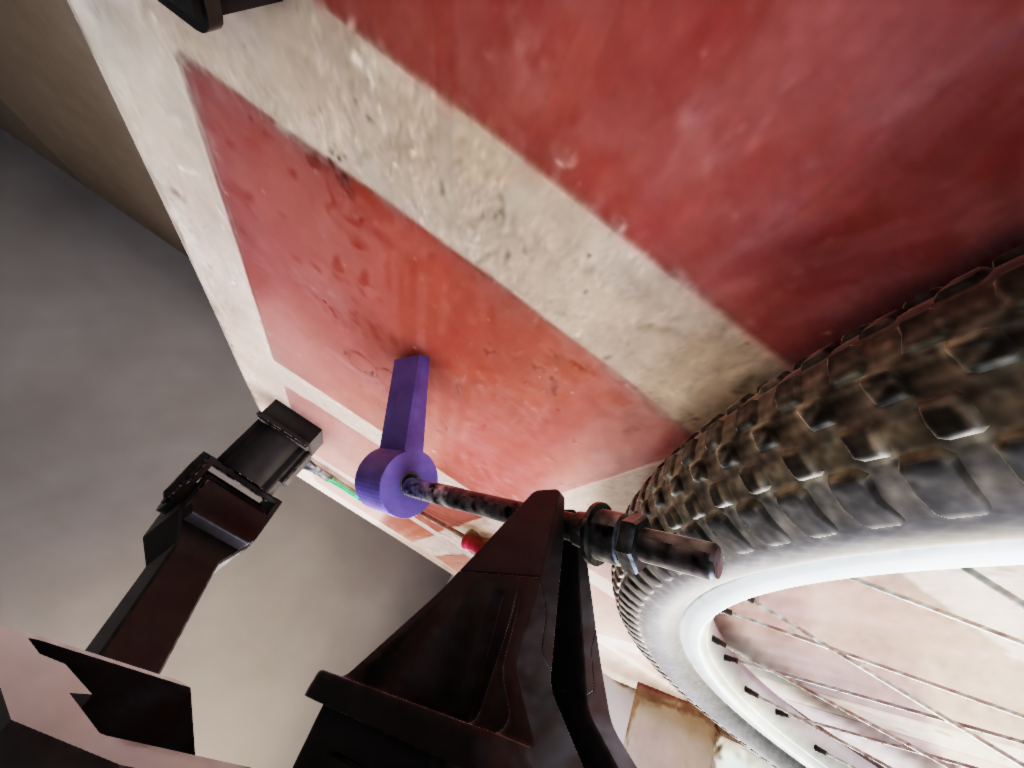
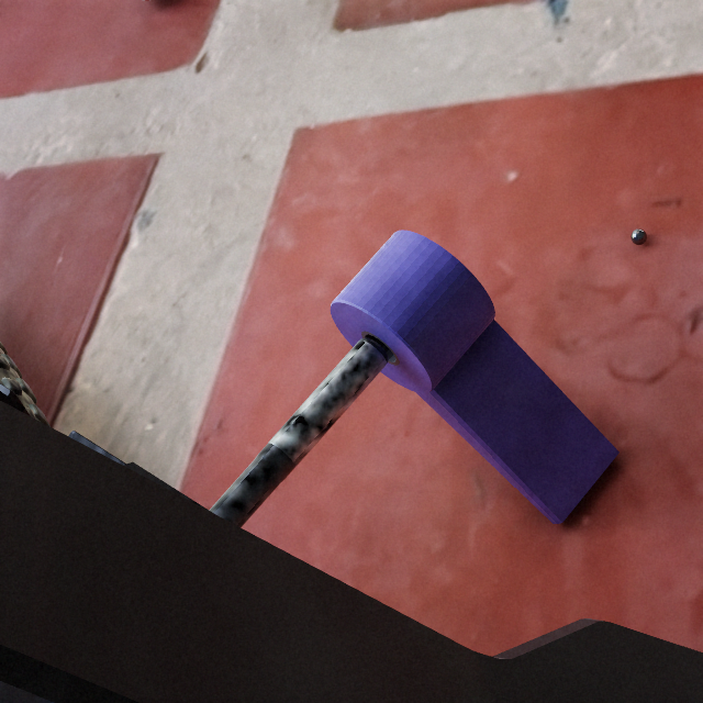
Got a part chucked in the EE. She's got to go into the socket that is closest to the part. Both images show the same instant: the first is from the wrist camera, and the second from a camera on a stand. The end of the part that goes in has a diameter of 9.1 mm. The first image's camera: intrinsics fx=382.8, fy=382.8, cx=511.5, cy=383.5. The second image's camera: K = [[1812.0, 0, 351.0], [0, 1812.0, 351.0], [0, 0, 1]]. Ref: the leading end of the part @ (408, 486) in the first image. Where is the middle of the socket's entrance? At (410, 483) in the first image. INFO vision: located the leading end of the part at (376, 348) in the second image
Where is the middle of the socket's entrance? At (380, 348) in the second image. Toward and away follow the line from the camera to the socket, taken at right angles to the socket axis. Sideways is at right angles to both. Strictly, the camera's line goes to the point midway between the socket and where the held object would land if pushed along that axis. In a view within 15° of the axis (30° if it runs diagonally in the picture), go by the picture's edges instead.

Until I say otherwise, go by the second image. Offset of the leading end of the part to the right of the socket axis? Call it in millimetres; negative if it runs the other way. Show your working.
Leading end at (376, 348), socket at (380, 348)
Gap along the axis ≈ 1.2 mm
Pushed straight in, it lands at (379, 344)
Its miss has a component of 2.9 px to the left
Scale that way ≈ 3.9 px/mm
Offset = 2.9 / 3.9 = 0.7 mm
So: -0.7
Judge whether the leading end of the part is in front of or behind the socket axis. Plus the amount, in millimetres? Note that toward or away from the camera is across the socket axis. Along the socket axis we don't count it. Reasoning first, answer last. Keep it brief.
The second image: leading end at (376, 348), socket at (380, 348)
The first image: leading end at (408, 486), socket at (410, 483)
Let g be the gap along the axis, d the offset away from the second image's camera, and s the offset to the right in the second image
s ≈ -0.7 mm
In the second image it looks 0.5 mm out along the axis: 0.96 g + 0.29 d = 0.5
In the first image it looks -0.7 mm out along the axis: 0.55 g + 0.76 d - 0.34 s = -0.7
Solving: g = 1.1 mm, d = -2.1 mm
So: 2.1 mm in front
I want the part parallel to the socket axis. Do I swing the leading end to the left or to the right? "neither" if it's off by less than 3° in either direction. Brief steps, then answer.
Leading end at (376, 348)
50 mm back along its center line: (248, 492)
If it were straight, that would be at (249, 492)
The difference has a component of 0.6 px to the left
At about 4.04 px/mm, that's 0.6 / 4.04 = 0.1 mm
Its tail end leans asin(0.1 / 50) = 0° that way
So: neither
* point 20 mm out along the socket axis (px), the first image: (433, 488)
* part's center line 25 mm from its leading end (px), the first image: (437, 493)
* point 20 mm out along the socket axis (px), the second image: (330, 405)
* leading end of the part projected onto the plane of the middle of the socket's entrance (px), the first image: (407, 486)
